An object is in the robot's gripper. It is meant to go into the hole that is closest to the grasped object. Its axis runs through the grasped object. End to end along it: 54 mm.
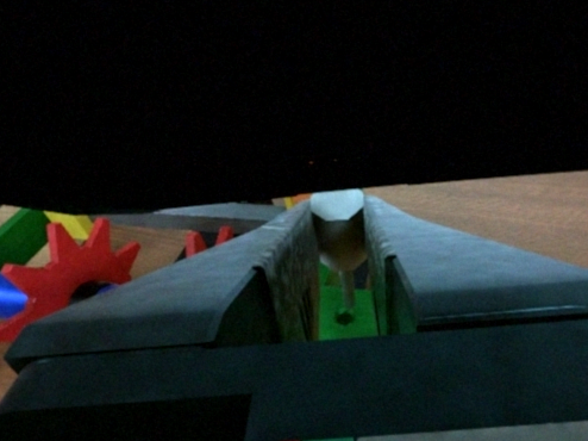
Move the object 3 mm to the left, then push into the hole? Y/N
No. Swing the object's back end 6 degrees away from the viewer, pivoting on its leading end. Then make that move, and push it straight in.

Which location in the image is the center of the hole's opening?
[344, 316]

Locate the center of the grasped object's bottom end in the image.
[350, 308]

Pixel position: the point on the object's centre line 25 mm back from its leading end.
[345, 267]

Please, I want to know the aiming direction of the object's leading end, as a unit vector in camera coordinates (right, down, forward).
[0.07, 0.63, 0.77]

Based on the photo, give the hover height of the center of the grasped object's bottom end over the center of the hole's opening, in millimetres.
5

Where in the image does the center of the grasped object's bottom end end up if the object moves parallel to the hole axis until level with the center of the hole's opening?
[352, 316]
